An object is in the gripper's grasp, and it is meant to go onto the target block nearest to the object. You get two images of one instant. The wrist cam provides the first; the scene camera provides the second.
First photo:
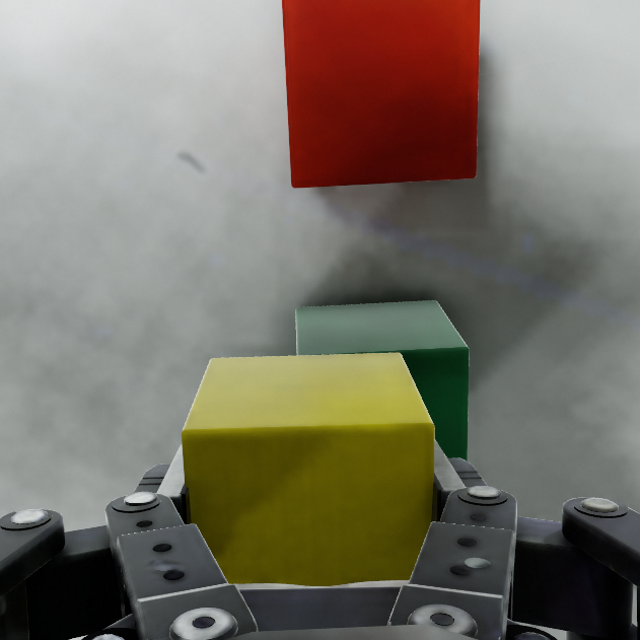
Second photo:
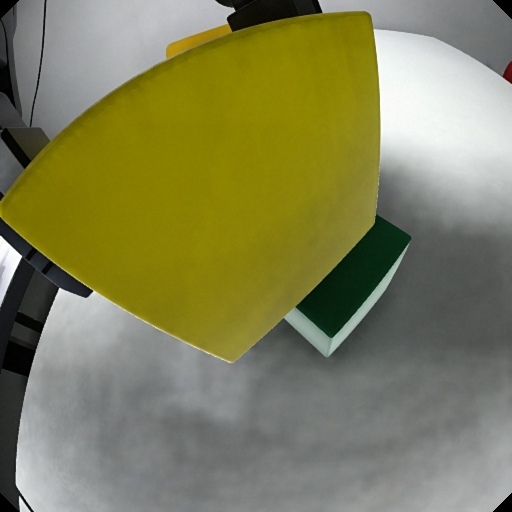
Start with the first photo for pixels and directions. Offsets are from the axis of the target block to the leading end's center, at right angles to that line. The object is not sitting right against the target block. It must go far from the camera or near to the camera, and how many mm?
Far from the camera, by 11 mm.

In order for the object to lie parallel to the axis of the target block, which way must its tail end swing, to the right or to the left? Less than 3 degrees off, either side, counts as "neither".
neither

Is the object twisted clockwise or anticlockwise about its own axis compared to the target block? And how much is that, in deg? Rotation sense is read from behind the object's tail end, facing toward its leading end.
1.1 degrees clockwise

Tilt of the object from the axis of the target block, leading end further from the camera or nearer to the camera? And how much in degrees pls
3.8 degrees further
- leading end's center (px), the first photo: [308, 443]
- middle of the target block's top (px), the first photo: [384, 430]
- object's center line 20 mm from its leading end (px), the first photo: [309, 477]
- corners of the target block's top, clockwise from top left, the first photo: [296, 356], [471, 347], [468, 500], [304, 508]
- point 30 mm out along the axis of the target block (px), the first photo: [399, 483]
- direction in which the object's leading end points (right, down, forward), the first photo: [0.01, -0.24, 0.97]
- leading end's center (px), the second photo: [249, 237]
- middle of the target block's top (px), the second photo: [324, 242]
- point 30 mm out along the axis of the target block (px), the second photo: [322, 179]
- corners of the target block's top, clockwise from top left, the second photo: [233, 250], [316, 179], [413, 236], [331, 339]
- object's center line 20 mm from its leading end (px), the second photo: [221, 183]
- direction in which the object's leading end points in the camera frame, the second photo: [0.29, 0.55, 0.78]
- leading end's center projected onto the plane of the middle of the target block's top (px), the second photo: [265, 272]
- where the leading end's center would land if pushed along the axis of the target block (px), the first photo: [306, 409]

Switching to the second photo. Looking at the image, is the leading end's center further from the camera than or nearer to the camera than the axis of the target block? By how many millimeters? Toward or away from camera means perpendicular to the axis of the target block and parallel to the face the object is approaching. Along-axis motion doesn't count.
7 mm nearer

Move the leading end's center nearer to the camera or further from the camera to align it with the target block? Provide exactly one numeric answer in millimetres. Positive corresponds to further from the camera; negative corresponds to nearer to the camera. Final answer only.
7
